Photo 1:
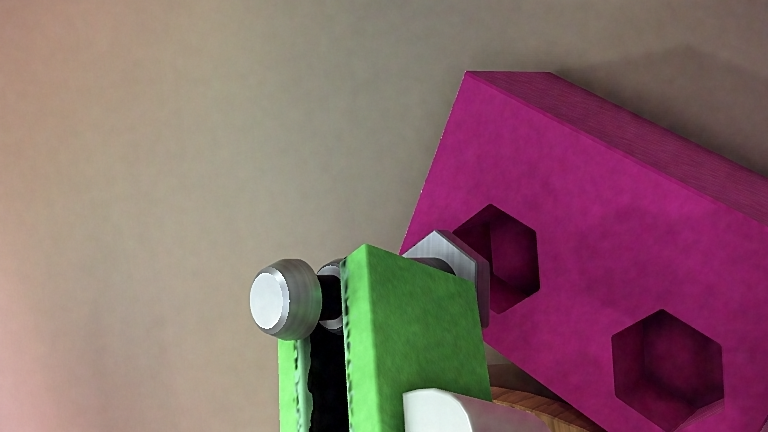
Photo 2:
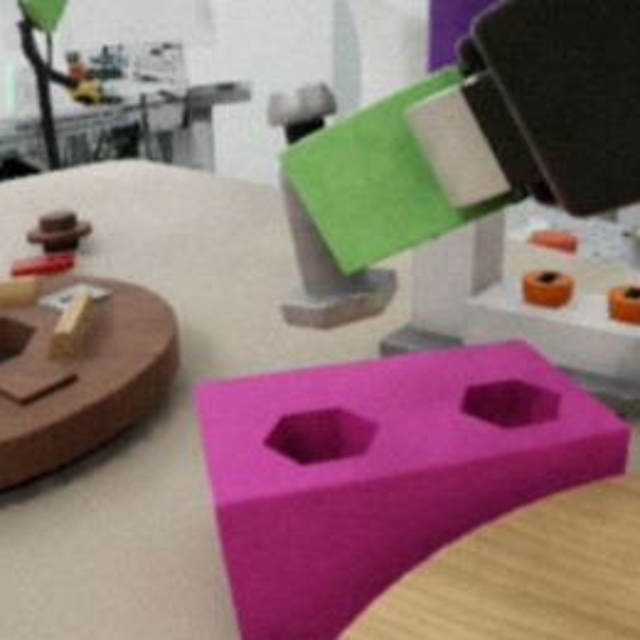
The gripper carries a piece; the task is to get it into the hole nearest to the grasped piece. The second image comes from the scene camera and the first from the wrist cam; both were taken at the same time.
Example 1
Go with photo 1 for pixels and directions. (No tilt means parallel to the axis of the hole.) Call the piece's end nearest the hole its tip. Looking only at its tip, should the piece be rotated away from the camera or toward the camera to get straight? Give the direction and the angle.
Away from the camera, 3.3°

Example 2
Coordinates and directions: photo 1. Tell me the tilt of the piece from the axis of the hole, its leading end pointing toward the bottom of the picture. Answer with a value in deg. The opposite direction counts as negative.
10.4

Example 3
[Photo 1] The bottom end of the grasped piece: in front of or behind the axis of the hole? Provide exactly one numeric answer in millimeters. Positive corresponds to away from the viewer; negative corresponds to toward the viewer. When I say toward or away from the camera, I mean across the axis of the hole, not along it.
-4.8

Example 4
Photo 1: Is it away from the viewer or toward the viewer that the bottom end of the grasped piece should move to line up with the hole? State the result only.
Away

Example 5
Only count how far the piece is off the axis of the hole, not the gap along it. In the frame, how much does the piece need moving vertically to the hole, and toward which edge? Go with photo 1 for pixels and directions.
3.1 mm, toward the top edge

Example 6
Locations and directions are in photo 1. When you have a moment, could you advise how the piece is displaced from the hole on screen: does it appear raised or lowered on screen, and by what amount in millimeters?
Lowered, 3.1 mm
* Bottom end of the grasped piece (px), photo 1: (451, 291)
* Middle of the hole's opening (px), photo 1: (494, 259)
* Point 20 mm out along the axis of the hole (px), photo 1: (437, 277)
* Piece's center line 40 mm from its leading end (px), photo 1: (267, 300)
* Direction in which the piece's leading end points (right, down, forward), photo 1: [0.72, 0.03, 0.69]
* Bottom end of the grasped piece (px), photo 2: (343, 310)
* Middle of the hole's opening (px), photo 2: (321, 434)
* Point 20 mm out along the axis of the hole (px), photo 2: (315, 334)
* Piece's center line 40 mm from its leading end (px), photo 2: (297, 87)
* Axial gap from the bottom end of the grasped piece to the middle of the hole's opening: 23.4 mm
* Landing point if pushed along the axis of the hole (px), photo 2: (348, 426)
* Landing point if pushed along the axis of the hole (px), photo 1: (518, 268)

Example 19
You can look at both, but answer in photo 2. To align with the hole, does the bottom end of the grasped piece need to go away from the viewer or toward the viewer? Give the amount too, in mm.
Toward, 2.5 mm

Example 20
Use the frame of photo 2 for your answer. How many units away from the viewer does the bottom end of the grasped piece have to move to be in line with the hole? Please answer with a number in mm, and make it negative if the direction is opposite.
-2.5
